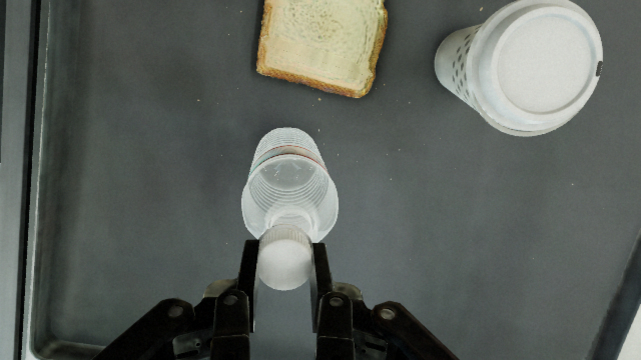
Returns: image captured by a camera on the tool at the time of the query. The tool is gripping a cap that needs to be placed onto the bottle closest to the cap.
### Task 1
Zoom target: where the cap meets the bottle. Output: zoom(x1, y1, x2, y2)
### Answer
zoom(230, 180, 340, 290)
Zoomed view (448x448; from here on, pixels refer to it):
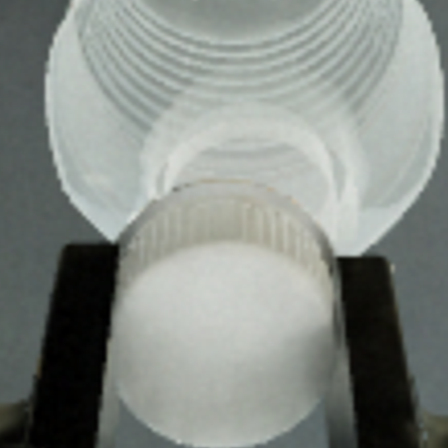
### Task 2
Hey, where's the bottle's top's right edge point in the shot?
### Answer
[339, 217]
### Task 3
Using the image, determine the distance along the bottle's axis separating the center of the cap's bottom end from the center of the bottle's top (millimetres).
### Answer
15 mm
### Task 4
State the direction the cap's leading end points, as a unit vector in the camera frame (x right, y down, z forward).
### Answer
[-0.09, -0.29, 0.95]
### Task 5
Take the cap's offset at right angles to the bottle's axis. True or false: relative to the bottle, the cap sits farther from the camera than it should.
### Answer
True
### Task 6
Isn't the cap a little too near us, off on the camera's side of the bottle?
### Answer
No
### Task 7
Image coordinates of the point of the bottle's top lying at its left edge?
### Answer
[160, 220]
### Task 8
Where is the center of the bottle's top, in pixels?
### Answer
[250, 219]
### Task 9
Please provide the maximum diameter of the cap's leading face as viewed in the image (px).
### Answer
235 px
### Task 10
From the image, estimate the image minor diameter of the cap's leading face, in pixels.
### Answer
209 px
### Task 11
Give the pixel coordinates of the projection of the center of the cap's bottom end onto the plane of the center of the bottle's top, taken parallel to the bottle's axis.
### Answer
[223, 234]
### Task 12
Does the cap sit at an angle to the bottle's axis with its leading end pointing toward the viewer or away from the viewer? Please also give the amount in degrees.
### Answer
toward, 1.6 deg
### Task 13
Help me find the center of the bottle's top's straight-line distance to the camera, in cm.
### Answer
21.4 cm
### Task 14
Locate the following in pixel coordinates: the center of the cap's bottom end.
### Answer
[222, 283]
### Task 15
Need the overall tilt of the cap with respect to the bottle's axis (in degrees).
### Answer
1.8 deg
